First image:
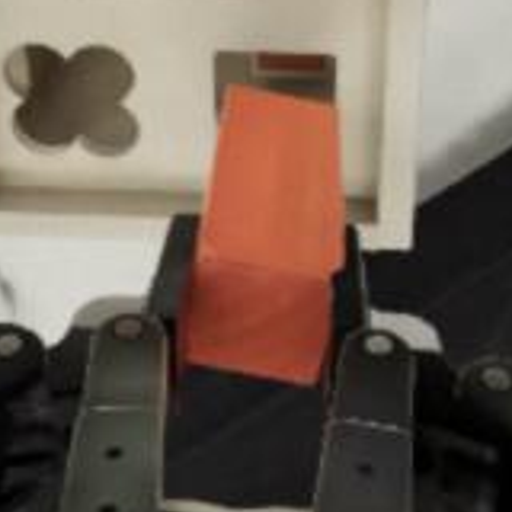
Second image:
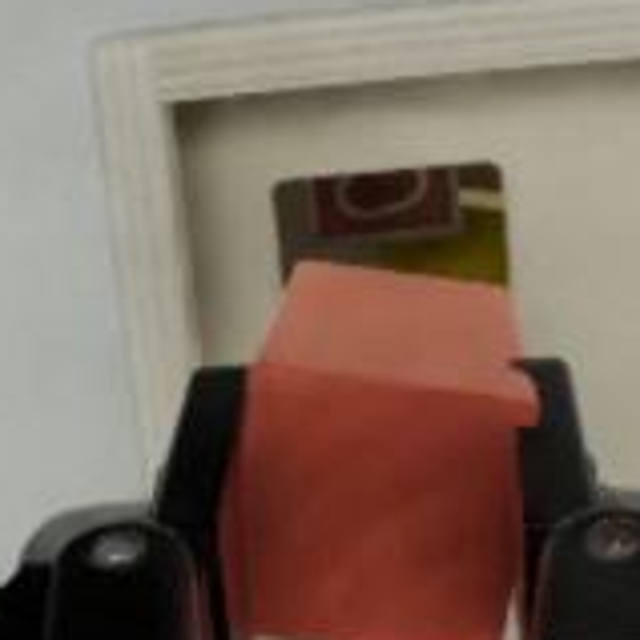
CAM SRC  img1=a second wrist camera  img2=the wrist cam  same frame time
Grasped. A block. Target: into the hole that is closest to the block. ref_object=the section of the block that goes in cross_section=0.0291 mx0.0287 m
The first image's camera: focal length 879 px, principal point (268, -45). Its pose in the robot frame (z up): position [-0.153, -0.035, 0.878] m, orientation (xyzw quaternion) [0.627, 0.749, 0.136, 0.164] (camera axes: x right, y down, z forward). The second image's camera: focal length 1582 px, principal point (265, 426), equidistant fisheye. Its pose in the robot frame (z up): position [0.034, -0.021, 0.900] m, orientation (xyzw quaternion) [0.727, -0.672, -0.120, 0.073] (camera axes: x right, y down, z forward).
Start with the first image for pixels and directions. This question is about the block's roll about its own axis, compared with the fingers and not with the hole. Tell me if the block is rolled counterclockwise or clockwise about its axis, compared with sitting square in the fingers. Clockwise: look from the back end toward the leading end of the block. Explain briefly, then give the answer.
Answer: Across its leading end, its midline runs from (218, 128) to (327, 150)
Square in the fingers, that would run from (217, 136) to (329, 142)
So it's rolled about 10° clockwise
=> clockwise

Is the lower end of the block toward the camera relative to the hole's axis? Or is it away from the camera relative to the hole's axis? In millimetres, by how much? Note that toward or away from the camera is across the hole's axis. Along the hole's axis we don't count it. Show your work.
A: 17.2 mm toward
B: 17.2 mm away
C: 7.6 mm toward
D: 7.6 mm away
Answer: Leading end at (273, 139), hole at (275, 105)
Gap along the axis ≈ 26.7 mm
Pushed straight in, it lands at (279, 83)
Its miss has a component of 22.3 px toward the camera
Scale that way ≈ 2.94 px/mm
Offset = 22.3 / 2.94 = 7.6 mm
=> C

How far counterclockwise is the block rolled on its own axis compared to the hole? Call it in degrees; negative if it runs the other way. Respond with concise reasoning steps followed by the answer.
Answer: Across its leading end, its midline runs from (218, 128) to (327, 150)
Matched to the hole, that would run from (217, 138) to (329, 140)
So it's rolled about 12° clockwise
=> -12

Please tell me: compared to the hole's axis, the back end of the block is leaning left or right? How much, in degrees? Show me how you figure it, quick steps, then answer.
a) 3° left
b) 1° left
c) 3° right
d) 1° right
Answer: Leading end at (273, 139)
50 mm back along its center line: (262, 285)
If it were straight, that would be at (256, 285)
The difference has a component of 6.4 px right
At about 4.86 px/mm, that's 6.4 / 4.86 = 1.3 mm
Its back end leans asin(1.3 / 50) = 1° that way, so its leading end points left
=> d
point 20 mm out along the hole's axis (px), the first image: (269, 147)
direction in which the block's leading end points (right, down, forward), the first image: [0.05, -0.41, 0.91]
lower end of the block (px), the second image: (391, 375)
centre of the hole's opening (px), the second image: (396, 285)
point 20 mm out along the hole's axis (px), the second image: (396, 311)
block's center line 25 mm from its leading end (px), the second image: (385, 425)
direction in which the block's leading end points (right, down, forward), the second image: [0.10, -0.27, 0.96]
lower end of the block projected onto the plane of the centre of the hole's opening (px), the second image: (390, 334)
